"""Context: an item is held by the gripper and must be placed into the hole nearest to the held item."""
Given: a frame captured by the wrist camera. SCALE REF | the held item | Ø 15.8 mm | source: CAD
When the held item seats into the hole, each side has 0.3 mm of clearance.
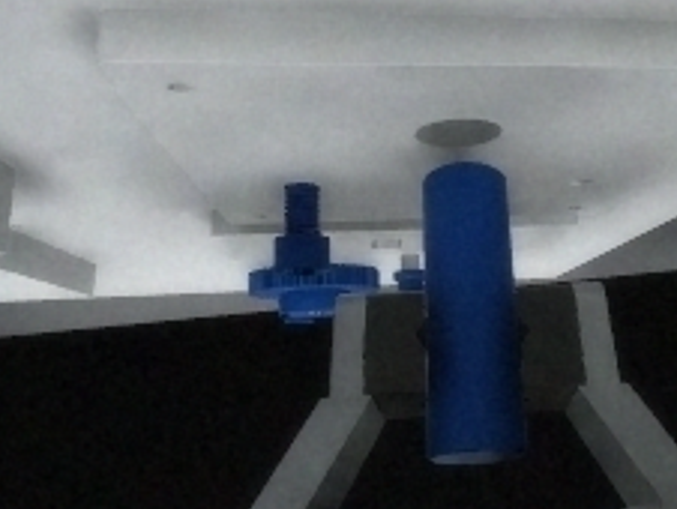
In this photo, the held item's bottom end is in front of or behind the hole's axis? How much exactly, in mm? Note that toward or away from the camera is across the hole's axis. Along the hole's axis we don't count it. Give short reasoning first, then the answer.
Leading end at (464, 181), hole at (458, 134)
Gap along the axis ≈ 9.7 mm
Pushed straight in, it lands at (461, 132)
Its miss has a component of 1.4 px toward the viewer
Scale that way ≈ 1.67 px/mm
Offset = 1.4 / 1.67 = 0.8 mm
Answer: in front, 0.8 mm
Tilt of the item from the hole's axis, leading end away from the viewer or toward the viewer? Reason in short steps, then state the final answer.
If it were straight, the item would be seen about 75° from end-on
It's seen about 62° from end-on
Its tail end leans 75 - 62 = 13° toward the viewer, so its leading end points away from the viewer
Answer: away
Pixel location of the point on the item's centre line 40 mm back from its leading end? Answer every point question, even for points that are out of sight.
(475, 398)
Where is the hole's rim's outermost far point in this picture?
(459, 147)
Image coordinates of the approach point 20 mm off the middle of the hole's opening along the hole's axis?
(464, 236)
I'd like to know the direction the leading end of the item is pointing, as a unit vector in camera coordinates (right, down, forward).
[-0.05, -0.88, 0.47]
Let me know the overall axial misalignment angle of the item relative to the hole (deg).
13 deg
